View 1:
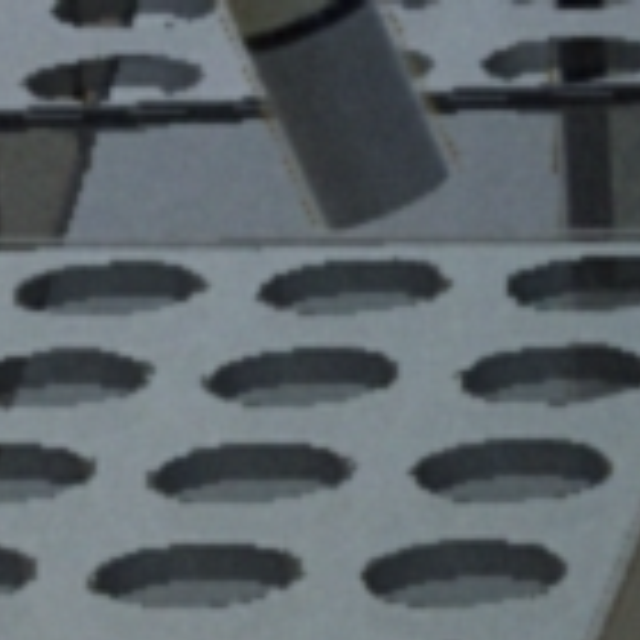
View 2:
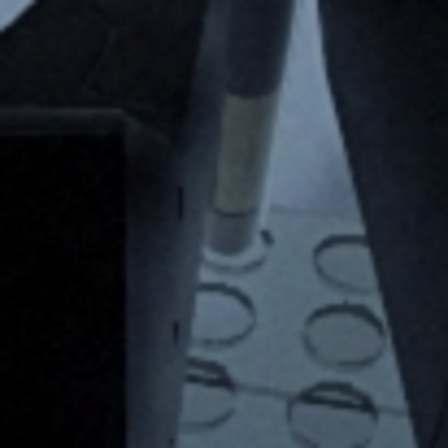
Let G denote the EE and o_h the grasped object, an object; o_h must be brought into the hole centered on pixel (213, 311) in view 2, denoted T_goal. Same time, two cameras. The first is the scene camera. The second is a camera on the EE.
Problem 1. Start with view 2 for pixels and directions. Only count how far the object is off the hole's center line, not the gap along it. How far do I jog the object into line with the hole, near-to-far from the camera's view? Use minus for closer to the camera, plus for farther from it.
-6 mm
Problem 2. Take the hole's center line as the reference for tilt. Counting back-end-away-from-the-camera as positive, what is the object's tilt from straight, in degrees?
-20 degrees
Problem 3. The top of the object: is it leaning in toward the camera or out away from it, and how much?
In toward the camera, 20 degrees
